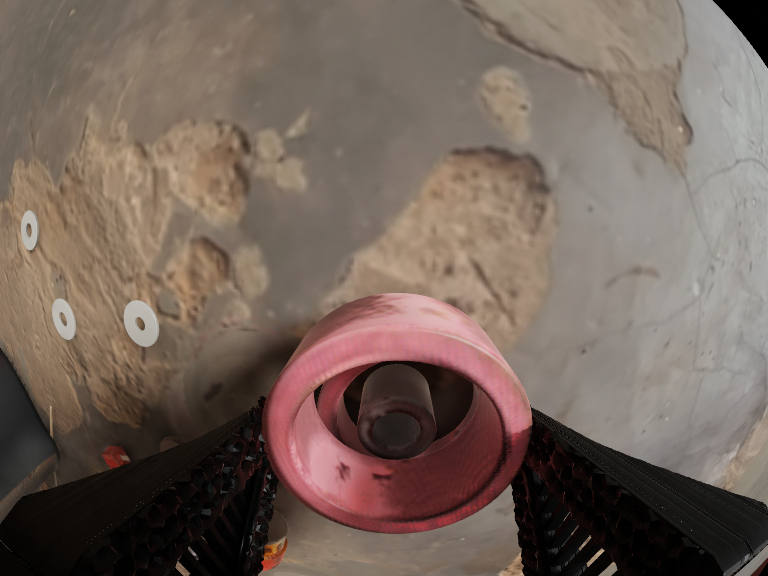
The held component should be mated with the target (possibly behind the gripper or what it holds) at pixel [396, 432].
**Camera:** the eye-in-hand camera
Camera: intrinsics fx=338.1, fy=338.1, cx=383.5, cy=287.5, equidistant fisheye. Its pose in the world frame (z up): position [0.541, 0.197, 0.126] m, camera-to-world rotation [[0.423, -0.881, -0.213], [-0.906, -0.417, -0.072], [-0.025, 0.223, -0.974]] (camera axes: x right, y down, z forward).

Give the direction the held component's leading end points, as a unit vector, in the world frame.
[0.00, 0.00, -1.00]
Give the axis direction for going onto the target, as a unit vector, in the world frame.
[0.00, 0.00, -1.00]
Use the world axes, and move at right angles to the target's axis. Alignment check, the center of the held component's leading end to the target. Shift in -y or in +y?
-y
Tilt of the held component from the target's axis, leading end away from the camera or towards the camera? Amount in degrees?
0 degrees
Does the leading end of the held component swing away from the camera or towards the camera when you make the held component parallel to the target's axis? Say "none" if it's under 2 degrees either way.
none
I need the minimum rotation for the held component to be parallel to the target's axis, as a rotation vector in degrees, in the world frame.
[0, 0, 0]
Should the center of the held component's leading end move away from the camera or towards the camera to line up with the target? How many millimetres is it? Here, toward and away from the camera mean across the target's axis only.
16 mm away
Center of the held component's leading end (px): (396, 397)
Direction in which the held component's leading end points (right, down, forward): [0.03, -0.23, 0.97]
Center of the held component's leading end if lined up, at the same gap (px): (396, 437)
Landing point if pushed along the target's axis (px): (396, 393)
